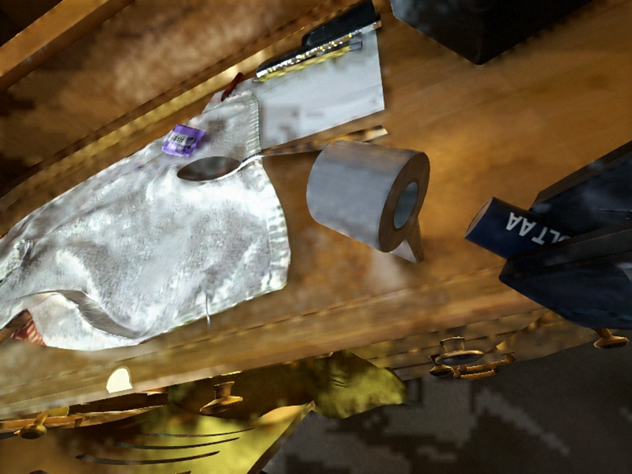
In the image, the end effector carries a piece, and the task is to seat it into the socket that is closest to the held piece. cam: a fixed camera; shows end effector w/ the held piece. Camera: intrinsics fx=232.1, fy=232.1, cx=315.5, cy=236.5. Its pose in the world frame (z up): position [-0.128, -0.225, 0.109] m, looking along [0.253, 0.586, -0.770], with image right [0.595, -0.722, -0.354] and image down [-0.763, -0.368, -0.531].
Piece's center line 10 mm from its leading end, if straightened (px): (518, 229)
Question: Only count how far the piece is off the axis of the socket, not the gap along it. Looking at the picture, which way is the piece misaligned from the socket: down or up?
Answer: Up
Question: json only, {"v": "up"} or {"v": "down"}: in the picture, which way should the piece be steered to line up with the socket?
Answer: {"v": "down"}
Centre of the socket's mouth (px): (406, 205)
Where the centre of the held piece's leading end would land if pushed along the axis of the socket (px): (415, 200)
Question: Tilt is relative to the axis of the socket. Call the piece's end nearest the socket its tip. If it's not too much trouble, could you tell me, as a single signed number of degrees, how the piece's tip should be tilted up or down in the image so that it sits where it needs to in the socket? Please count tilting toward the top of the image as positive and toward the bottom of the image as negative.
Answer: -9°
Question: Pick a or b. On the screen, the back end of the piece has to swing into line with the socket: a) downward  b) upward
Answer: b
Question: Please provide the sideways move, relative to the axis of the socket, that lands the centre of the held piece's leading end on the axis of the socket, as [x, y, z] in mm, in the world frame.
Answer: [-5.9, 0.0, 3.6]
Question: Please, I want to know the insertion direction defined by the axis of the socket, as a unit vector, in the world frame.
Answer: [0.00, 1.00, 0.00]
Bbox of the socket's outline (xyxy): [393, 182, 417, 228]
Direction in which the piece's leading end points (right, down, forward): [-0.79, -0.50, 0.35]
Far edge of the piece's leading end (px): (473, 216)
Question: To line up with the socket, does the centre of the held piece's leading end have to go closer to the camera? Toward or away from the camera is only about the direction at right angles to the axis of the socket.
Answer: Yes
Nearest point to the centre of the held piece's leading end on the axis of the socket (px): (469, 225)
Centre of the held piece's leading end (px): (476, 217)
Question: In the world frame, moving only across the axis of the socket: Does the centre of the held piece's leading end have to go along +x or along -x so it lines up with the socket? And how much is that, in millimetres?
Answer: -x, 5.9 mm
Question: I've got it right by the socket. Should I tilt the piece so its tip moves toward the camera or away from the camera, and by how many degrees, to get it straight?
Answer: Tip away from the camera, 13°
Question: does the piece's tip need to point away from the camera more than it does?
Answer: yes
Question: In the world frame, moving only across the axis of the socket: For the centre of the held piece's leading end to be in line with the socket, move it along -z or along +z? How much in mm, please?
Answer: +z, 3.6 mm
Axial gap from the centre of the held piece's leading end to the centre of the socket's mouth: 18.6 mm
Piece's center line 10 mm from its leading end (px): (513, 234)
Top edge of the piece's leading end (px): (491, 195)
